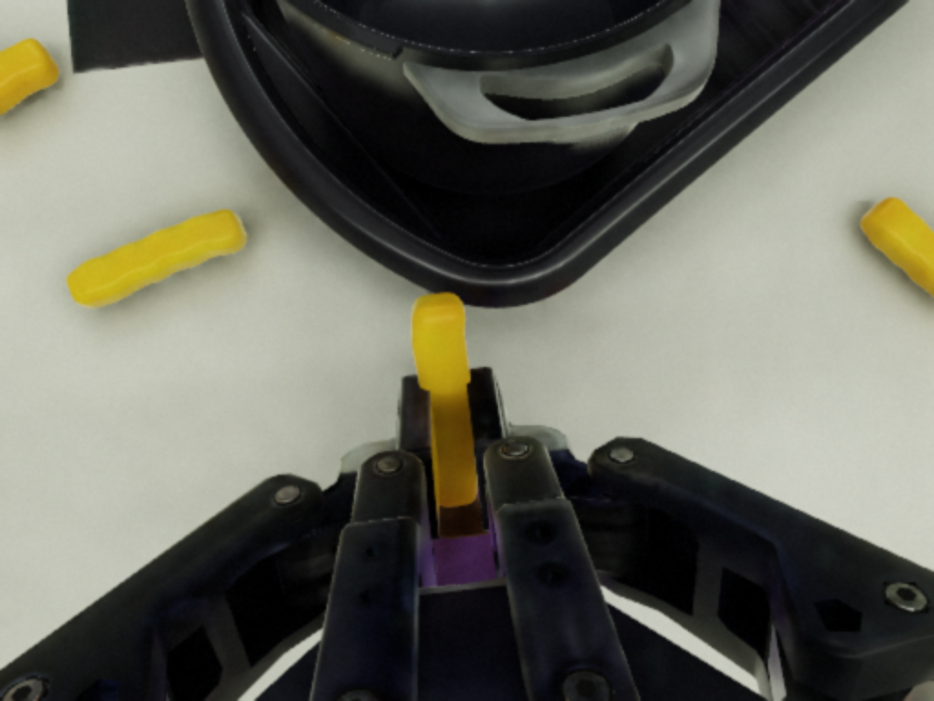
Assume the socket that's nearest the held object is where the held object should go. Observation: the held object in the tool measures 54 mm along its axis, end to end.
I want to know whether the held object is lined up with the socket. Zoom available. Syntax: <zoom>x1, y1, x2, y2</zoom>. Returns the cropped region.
<zoom>300, 330, 570, 600</zoom>
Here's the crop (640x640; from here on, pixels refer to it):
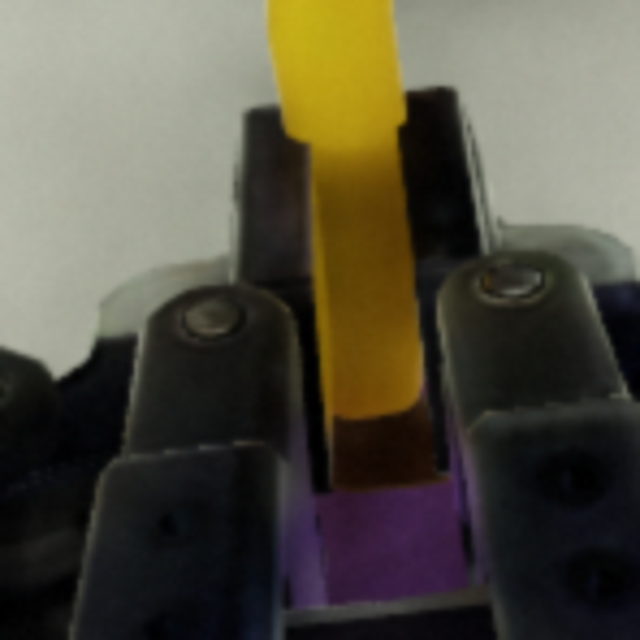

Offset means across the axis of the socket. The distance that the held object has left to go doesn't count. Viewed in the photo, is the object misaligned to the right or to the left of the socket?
Left

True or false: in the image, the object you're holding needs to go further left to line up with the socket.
False

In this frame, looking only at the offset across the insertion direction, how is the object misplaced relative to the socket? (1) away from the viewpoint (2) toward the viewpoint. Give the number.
1

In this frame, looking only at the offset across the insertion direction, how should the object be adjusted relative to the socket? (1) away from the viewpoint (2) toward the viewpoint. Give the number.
2

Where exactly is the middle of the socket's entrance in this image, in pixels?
[391, 442]

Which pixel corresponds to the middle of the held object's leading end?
[370, 397]

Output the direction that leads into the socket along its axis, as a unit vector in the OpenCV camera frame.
[0.07, 0.91, 0.42]

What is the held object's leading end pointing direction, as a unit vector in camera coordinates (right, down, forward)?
[0.07, 0.91, 0.42]

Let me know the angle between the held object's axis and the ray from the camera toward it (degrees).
54

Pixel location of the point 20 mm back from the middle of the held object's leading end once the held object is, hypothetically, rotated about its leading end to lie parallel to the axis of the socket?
[355, 235]

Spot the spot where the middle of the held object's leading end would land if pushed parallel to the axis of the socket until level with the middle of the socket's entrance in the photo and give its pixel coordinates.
[372, 418]
